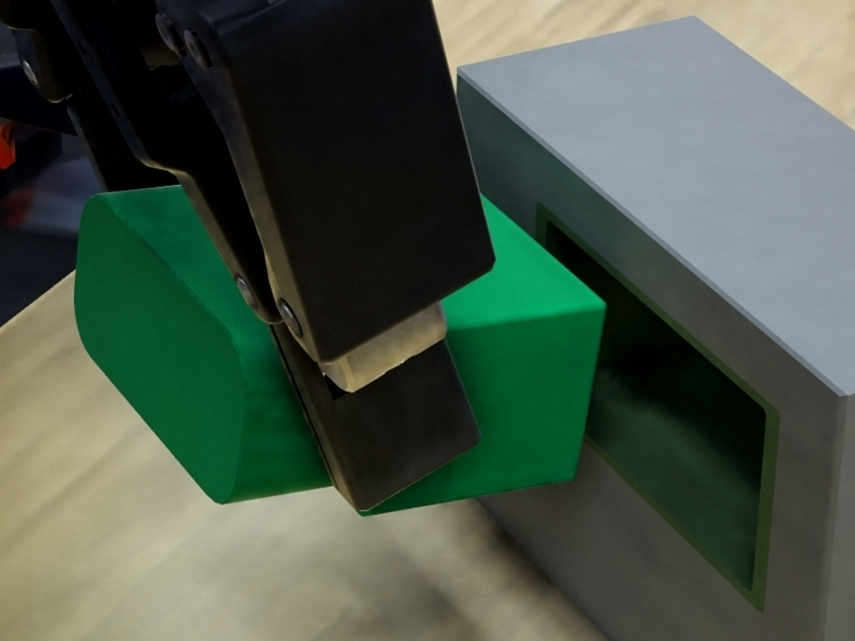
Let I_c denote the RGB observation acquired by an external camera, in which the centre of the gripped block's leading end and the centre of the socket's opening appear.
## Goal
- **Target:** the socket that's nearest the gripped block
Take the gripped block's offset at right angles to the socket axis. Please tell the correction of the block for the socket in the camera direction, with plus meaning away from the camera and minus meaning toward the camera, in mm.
-26.2 mm
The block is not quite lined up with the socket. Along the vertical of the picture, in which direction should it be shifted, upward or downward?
Downward
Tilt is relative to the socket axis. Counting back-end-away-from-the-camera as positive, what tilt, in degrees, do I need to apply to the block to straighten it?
6 degrees
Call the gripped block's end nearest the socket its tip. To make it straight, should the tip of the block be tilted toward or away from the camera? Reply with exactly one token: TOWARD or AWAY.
TOWARD
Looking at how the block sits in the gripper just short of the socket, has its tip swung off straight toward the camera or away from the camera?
Its tip has swung 6° away from the camera.
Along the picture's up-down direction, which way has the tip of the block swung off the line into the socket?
Downward
